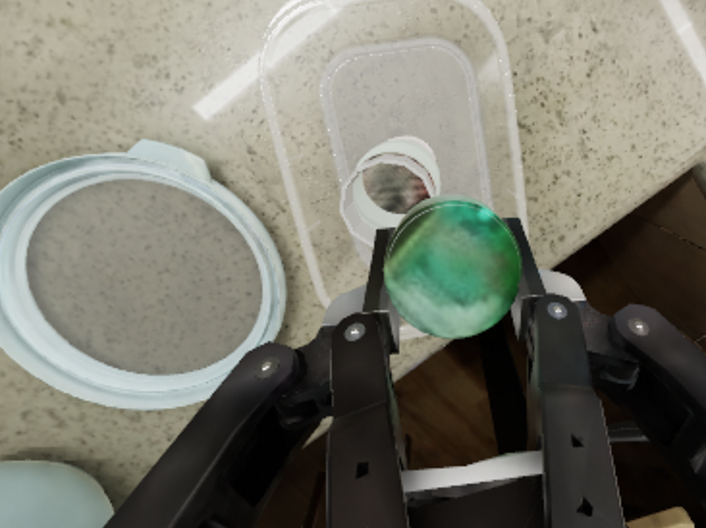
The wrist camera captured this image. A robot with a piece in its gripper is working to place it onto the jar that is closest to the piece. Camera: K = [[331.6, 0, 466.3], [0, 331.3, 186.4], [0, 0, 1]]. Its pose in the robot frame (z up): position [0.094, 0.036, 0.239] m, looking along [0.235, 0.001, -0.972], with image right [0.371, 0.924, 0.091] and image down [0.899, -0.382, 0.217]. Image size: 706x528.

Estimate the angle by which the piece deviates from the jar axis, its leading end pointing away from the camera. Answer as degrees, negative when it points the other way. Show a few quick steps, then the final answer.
If it were straight, the piece would be seen about 24° from end-on
It's seen about 16° from end-on
Its rear end leans 24 - 16 = 8° nearer to the camera, so its leading end points further from the camera
Answer: +8
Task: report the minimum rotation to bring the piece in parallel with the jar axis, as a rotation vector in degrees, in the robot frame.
[3, 7, 0]
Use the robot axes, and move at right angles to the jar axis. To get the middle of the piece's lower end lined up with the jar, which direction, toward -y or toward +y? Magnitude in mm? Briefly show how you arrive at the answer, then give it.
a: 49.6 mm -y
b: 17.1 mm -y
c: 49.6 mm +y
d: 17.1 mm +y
Move to the right ≈ -25.4 mm, along [0.53, 0.85, 0.00]
Move further from the camera ≈ -8.4 mm, along [0.85, -0.53, 0.00]
y: -25.4 × 0.85 + -8.4 × -0.53 = -17.1 mm
Answer: b
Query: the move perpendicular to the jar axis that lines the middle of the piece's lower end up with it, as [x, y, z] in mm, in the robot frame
[-20.5, -17.1, 0.0]
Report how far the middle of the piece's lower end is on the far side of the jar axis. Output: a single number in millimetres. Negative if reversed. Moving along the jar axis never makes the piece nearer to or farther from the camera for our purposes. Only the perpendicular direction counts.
+8.4
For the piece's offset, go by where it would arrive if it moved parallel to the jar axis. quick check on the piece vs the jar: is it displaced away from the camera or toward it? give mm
away from the camera, 8.4 mm
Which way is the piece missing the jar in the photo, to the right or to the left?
It's missing it to the right.
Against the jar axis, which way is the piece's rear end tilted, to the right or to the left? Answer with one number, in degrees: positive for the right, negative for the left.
-2
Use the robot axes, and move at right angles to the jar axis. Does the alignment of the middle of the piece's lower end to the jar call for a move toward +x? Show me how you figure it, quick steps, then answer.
Move to the right ≈ -25.4 mm, along [0.53, 0.85, 0.00]
Move further from the camera ≈ -8.4 mm, along [0.85, -0.53, 0.00]
x: -25.4 × 0.53 + -8.4 × 0.85 = -20.6 mm
Answer: No
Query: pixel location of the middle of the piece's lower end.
(451, 254)
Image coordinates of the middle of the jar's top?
(387, 205)
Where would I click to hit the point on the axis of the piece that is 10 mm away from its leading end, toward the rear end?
(453, 263)
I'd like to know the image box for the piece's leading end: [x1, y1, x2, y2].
[391, 194, 510, 313]
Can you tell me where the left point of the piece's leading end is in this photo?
(390, 246)
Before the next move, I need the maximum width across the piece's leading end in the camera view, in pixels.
121
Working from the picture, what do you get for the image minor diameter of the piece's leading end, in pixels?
119
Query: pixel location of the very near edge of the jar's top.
(393, 159)
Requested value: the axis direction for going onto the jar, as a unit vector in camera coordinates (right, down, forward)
[-0.09, -0.22, 0.97]
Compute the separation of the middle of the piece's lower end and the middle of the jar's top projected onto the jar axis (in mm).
19.0
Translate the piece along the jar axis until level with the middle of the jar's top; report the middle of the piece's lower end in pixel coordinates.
(449, 234)
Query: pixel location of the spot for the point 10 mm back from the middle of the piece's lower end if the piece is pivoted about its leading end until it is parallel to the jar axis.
(453, 267)
